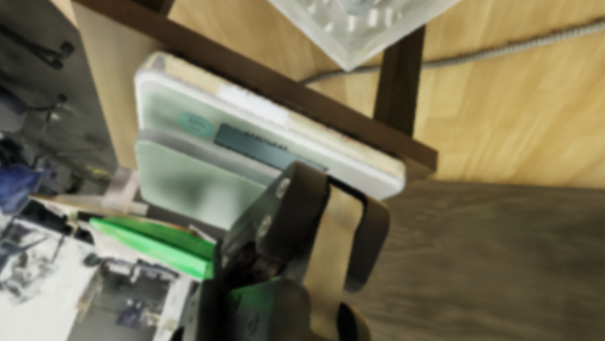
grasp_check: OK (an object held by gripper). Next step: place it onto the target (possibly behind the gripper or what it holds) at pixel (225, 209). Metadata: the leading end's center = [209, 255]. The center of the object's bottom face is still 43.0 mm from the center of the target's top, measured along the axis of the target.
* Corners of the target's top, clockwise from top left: [131, 135], [353, 222], [272, 246], [141, 200]
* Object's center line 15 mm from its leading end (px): [201, 272]
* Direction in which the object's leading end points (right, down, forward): [0.37, -0.88, 0.31]
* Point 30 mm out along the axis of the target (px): [215, 241]
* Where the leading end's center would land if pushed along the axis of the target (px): [224, 206]

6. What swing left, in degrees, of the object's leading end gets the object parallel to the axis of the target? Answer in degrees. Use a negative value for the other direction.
6

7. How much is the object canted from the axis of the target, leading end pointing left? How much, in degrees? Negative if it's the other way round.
-6

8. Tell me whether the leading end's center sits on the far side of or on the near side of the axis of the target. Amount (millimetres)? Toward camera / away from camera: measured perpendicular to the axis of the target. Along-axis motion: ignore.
Hard to tell from this view: somewhere between 15.0 mm to the near side and 4.0 mm to the far side. I'd look again from closer, or from another side.
